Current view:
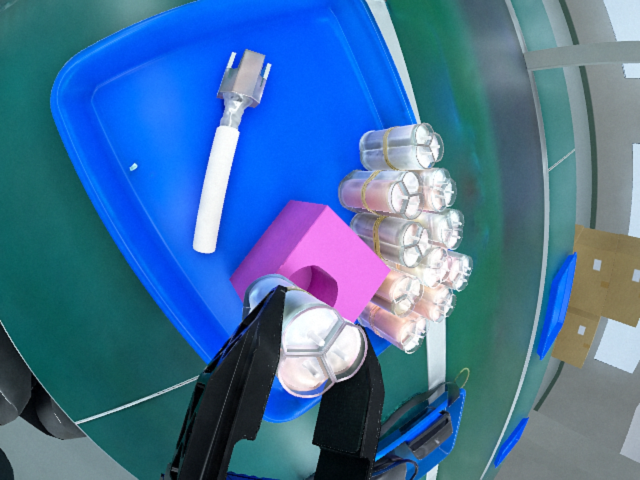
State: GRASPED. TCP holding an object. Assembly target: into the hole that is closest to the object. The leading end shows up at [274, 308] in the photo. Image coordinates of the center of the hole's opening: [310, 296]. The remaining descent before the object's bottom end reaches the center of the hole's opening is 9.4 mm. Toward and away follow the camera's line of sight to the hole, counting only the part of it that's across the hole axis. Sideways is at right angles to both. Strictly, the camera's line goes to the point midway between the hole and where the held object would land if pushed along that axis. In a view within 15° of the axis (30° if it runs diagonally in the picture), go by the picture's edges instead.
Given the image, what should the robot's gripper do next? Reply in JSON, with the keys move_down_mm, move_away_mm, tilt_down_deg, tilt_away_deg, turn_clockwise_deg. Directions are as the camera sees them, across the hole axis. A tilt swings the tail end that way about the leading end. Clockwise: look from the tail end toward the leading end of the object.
{"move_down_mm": -19.4, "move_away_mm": 17.4, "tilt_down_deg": 3, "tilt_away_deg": 10, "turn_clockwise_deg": 0}
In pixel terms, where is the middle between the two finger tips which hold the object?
[321, 307]
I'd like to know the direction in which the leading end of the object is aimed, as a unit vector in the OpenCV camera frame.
[-0.40, -0.02, 0.92]
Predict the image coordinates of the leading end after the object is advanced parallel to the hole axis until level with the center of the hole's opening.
[269, 302]
